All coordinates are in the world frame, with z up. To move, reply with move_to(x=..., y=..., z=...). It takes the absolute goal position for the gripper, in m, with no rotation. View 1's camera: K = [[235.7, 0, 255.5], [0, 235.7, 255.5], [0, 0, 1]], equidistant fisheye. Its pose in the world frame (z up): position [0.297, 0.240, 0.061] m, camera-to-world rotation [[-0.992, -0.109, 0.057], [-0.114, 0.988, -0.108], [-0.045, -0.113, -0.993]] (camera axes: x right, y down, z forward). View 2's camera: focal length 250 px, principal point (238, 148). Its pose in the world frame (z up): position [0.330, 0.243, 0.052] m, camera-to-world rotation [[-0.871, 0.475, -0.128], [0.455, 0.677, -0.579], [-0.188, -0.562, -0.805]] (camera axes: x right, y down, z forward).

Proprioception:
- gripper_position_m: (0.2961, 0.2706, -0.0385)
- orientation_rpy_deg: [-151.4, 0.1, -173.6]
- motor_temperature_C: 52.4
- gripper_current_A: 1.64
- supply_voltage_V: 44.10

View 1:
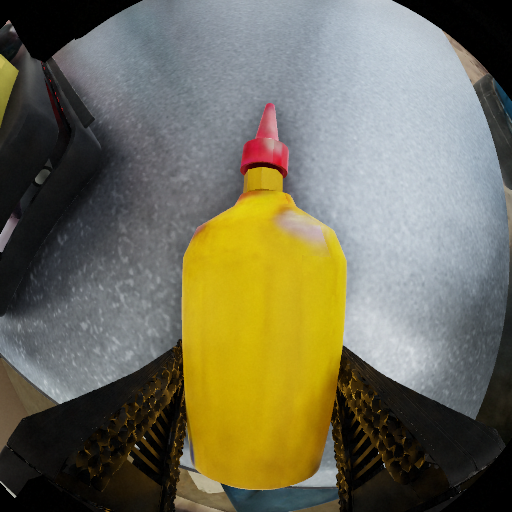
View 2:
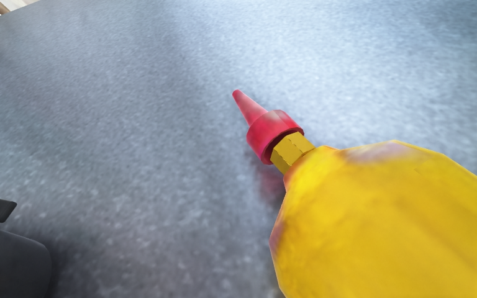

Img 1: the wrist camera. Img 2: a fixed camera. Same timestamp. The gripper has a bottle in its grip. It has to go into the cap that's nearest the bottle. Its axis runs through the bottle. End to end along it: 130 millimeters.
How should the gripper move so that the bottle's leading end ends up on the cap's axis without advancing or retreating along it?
move_to(x=0.2963, y=0.2706, z=-0.0406)
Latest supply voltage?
44.10 V
